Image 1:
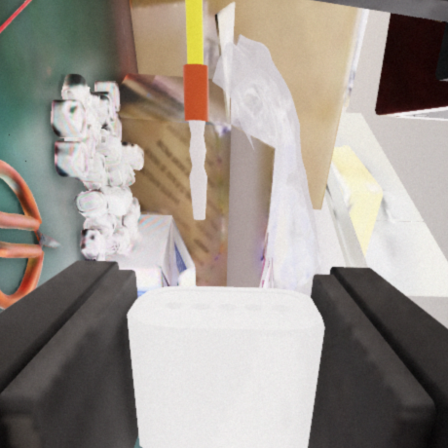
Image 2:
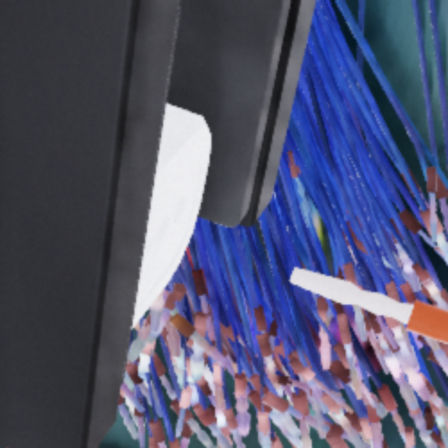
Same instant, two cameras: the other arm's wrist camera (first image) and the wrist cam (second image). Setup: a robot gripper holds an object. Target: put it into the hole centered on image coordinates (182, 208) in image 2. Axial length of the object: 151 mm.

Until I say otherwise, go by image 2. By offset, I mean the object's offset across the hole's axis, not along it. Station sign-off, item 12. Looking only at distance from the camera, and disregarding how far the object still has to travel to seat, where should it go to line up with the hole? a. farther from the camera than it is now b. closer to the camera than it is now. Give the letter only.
a
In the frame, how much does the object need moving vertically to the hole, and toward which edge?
3 mm, toward the top edge
